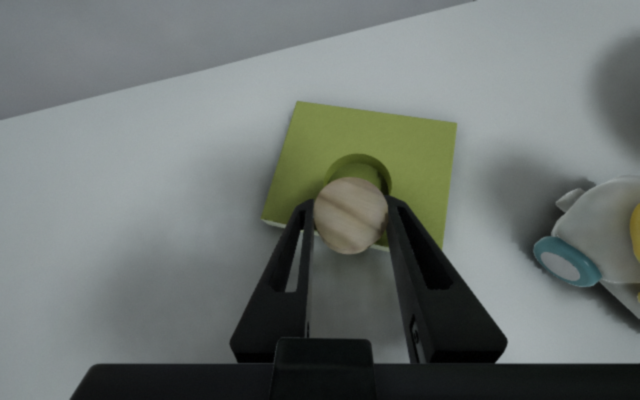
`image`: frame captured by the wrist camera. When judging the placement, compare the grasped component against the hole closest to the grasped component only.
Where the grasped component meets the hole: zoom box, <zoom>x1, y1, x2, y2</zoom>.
<zoom>250, 50, 530, 330</zoom>
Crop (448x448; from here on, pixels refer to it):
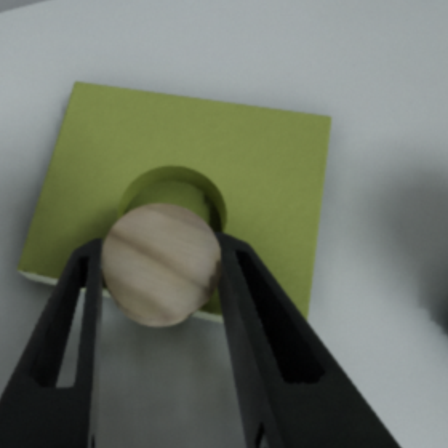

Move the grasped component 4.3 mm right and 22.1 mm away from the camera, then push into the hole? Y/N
No. Swing the grasped component's back end 4° left, pivoting on its leading end. Then make that move, and guide it straight in.

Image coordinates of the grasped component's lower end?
[157, 275]

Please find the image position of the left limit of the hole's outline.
[117, 214]

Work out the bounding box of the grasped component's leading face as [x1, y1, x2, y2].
[106, 226, 208, 326]

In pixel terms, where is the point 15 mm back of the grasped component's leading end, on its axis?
[159, 264]

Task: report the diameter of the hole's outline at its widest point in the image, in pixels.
109 px

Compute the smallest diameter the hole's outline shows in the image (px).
101 px

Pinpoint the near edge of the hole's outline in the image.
[171, 267]

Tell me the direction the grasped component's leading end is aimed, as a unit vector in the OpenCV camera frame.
[0.05, 0.27, 0.96]

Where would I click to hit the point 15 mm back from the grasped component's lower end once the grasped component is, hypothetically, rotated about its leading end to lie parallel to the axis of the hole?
[156, 263]

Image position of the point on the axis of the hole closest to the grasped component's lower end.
[171, 207]

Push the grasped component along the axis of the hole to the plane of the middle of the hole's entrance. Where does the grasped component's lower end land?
[157, 279]
